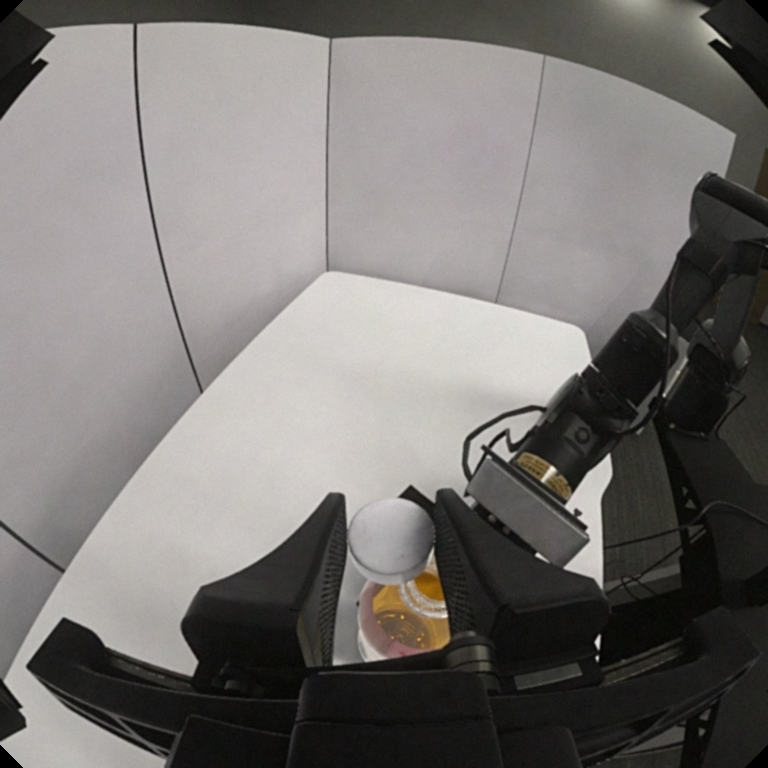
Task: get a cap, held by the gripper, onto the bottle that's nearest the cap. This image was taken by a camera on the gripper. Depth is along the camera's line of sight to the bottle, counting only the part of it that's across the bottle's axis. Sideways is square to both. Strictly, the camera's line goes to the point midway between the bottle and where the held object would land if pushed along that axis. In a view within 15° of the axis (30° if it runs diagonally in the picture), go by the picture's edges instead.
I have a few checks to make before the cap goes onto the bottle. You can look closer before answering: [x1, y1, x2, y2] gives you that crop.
[240, 410, 540, 710]
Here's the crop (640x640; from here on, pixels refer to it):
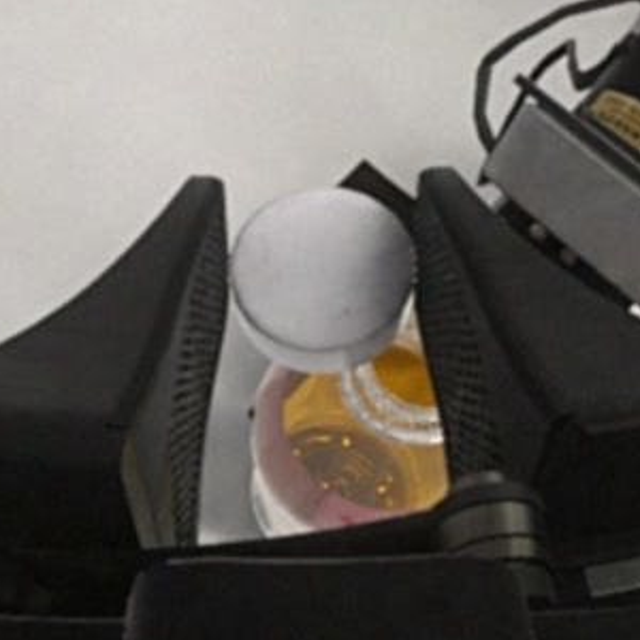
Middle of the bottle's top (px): (427, 352)
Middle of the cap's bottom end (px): (323, 293)
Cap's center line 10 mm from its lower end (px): (322, 269)
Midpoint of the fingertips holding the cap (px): (321, 219)
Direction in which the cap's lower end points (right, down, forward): [0.04, 0.76, 0.65]
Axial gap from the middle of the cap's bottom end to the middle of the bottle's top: 1.1 cm
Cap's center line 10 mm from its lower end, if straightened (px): (328, 270)
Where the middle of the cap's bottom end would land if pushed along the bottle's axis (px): (318, 315)

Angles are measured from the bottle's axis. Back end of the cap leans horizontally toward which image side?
Left

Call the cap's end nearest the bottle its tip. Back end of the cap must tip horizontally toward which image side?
Right

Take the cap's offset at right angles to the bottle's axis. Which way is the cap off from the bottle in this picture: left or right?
left
